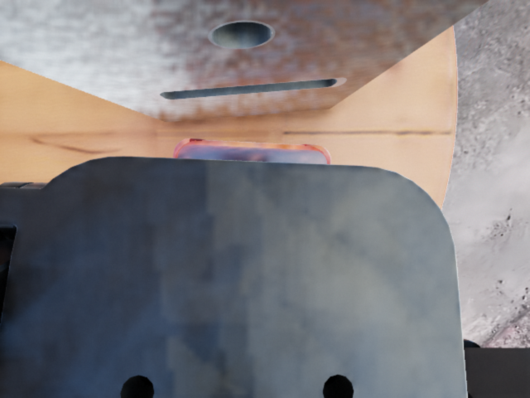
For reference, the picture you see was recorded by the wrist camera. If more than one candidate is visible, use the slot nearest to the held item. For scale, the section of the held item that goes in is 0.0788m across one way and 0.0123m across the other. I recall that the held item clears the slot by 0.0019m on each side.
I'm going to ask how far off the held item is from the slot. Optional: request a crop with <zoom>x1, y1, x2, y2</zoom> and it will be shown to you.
<zoom>100, 0, 420, 320</zoom>
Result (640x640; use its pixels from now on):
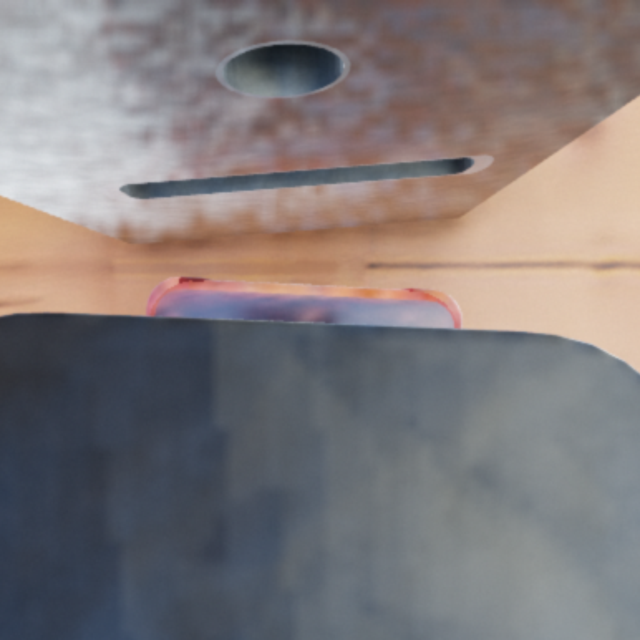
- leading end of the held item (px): (308, 283)
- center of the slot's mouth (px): (298, 179)
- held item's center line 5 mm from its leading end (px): (308, 303)
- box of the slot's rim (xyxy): [122, 159, 472, 198]
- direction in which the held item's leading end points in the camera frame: [0.05, -0.99, -0.11]
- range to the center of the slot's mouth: 14.4 cm
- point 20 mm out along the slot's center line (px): (306, 265)
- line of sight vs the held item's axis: 85.0°
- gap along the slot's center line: 2.4 cm
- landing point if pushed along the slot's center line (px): (300, 183)
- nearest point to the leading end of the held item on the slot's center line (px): (307, 282)
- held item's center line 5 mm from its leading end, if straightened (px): (310, 303)
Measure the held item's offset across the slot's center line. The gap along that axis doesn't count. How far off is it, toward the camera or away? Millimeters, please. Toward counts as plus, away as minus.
-5 mm
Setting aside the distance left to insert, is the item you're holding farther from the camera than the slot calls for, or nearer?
Farther
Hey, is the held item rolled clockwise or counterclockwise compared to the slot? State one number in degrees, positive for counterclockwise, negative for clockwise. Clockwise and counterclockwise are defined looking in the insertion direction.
-1.9
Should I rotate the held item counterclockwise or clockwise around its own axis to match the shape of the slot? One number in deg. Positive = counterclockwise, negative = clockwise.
1.9
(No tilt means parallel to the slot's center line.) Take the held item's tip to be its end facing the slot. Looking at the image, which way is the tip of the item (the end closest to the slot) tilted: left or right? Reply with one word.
right
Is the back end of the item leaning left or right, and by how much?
Left, 7.4°
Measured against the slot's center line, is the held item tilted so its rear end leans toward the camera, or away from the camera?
toward
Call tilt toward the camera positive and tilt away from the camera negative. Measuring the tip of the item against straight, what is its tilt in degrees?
-1.9°
